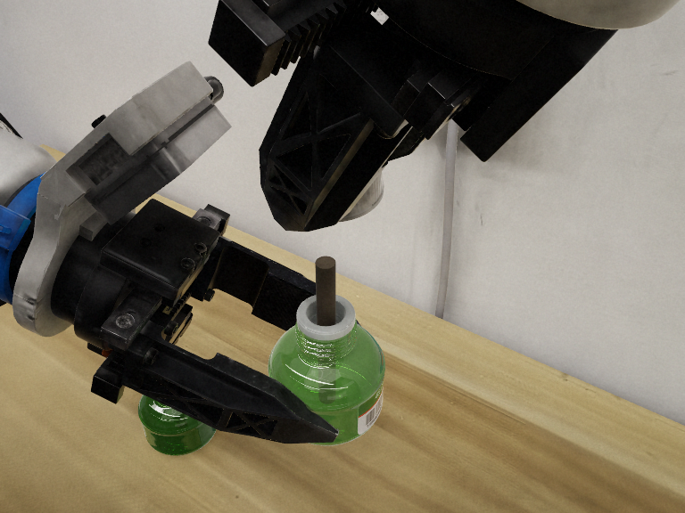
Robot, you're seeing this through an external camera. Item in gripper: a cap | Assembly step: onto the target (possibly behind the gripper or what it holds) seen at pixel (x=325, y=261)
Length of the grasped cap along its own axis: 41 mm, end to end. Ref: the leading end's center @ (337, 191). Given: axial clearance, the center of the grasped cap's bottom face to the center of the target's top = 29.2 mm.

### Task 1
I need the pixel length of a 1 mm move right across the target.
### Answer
3.0

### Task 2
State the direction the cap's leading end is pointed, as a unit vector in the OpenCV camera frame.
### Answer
[0.08, 0.71, 0.70]

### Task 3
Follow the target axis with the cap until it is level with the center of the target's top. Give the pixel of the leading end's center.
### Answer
(337, 266)

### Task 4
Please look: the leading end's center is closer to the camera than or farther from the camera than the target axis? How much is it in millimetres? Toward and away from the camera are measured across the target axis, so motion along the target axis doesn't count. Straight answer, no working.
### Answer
2.5 mm closer

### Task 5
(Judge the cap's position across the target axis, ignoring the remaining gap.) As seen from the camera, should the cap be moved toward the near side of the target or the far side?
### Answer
far

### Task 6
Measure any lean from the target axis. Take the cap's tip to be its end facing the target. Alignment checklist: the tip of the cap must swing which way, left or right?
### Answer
left

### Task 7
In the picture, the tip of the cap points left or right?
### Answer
right

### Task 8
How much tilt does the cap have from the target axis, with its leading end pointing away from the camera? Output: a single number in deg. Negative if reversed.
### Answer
7

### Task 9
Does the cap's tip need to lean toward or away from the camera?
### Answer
It needs to lean toward the camera.

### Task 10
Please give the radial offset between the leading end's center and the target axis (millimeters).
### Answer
4.7
